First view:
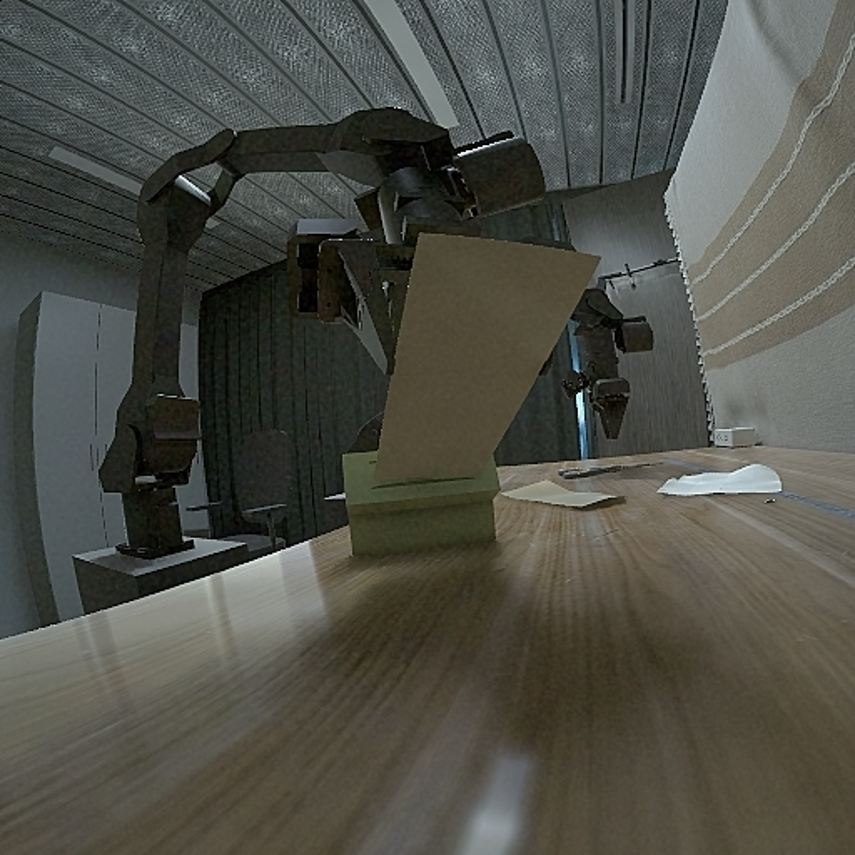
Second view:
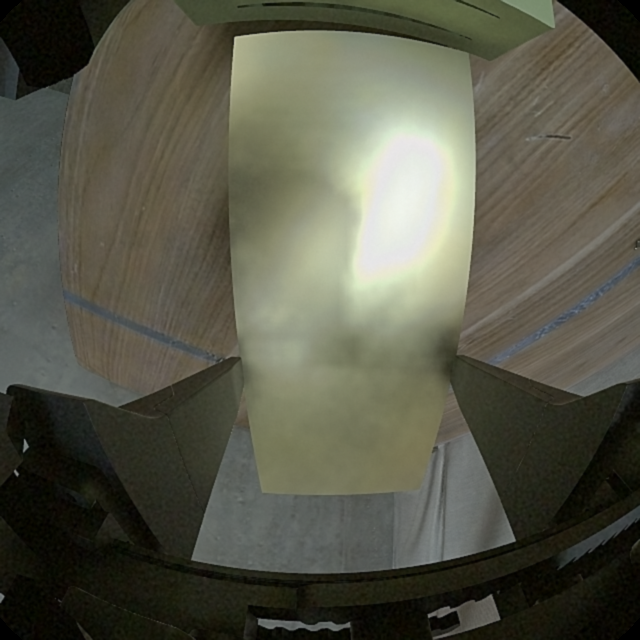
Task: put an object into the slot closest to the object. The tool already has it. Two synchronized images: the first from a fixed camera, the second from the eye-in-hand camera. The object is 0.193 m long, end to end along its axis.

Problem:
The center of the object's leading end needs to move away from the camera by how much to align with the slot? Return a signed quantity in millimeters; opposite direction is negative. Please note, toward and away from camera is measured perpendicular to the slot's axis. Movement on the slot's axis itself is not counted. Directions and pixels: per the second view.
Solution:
-0.7
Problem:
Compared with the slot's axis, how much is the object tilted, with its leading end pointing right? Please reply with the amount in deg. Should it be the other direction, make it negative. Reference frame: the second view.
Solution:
-5.7
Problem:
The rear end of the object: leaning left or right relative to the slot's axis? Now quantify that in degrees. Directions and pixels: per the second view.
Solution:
Right, 5.7°
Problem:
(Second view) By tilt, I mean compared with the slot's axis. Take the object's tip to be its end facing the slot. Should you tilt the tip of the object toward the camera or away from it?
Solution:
toward
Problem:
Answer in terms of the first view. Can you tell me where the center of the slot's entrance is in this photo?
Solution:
(426, 481)
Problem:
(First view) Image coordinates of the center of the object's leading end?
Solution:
(428, 477)
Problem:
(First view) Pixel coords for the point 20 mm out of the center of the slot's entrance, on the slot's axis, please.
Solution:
(429, 471)
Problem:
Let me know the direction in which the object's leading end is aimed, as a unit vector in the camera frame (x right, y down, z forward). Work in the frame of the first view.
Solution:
[-0.18, 0.56, 0.81]
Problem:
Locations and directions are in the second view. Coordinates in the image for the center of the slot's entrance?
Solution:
(359, 9)
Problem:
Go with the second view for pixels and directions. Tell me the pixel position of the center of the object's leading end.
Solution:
(356, 32)
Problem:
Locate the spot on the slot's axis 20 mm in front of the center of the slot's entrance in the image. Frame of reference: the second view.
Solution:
(354, 54)
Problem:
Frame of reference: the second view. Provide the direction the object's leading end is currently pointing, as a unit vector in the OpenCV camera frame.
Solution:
[0.00, -0.94, -0.35]
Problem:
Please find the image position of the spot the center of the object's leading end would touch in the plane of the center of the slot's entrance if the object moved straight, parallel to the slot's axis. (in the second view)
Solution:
(358, 10)
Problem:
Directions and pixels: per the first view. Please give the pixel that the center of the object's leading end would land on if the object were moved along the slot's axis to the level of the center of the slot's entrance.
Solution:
(426, 482)
